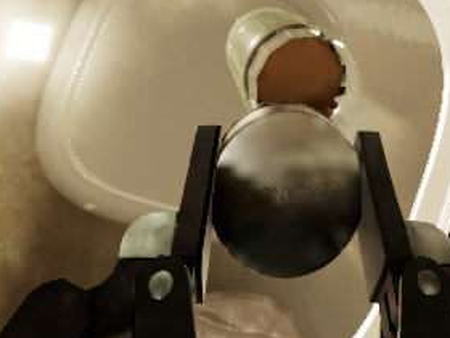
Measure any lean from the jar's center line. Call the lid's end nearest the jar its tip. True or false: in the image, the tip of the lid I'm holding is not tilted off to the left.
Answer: True

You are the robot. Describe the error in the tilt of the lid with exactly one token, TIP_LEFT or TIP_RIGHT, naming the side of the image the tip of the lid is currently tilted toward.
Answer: TIP_RIGHT

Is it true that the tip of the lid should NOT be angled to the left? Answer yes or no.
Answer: no

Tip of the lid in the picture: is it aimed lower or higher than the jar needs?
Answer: lower

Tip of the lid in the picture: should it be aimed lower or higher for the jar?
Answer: higher

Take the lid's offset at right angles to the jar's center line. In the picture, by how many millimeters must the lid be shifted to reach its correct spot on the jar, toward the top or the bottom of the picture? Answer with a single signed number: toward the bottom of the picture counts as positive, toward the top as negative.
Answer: -24.6 mm

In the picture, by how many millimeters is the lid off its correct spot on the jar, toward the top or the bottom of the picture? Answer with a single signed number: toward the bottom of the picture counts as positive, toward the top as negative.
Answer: +24.6 mm

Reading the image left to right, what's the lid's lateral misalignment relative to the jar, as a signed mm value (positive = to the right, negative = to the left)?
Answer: -9.8 mm
